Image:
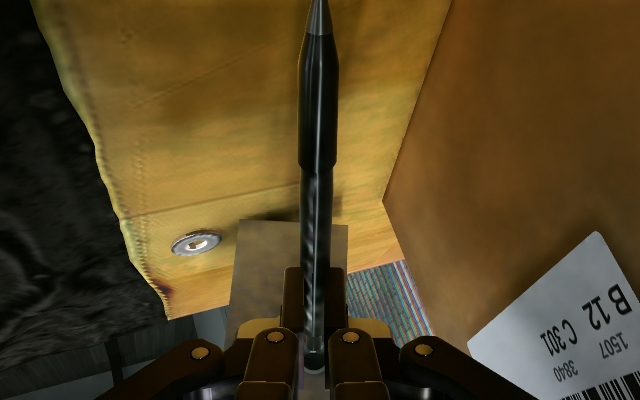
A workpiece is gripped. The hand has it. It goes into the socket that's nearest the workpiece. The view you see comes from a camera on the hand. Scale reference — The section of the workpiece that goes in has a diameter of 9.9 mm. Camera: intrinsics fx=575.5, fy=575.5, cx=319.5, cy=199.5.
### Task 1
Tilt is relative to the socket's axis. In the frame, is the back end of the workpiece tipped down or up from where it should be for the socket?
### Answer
up

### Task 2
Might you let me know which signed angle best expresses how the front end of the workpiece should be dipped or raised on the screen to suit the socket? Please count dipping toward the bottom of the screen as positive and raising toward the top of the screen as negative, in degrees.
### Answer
-20°

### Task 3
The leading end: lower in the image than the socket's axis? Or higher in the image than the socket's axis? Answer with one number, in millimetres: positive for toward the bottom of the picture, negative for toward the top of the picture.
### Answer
-4.2

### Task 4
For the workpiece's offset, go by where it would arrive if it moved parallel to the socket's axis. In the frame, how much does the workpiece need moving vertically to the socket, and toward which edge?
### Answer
4.2 mm, toward the bottom edge
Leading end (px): (313,344)
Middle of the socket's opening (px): (313,356)
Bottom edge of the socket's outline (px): (313,370)
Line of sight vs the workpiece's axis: 32°
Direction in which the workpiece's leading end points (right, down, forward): [-0.02, 0.72, 0.70]

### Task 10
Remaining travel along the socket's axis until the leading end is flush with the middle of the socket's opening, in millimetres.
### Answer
Unclear when looking along the axis: about 0 to 20 mm. A side view would settle it.
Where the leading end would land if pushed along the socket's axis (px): (313,345)
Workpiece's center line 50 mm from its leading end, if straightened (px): (316,312)
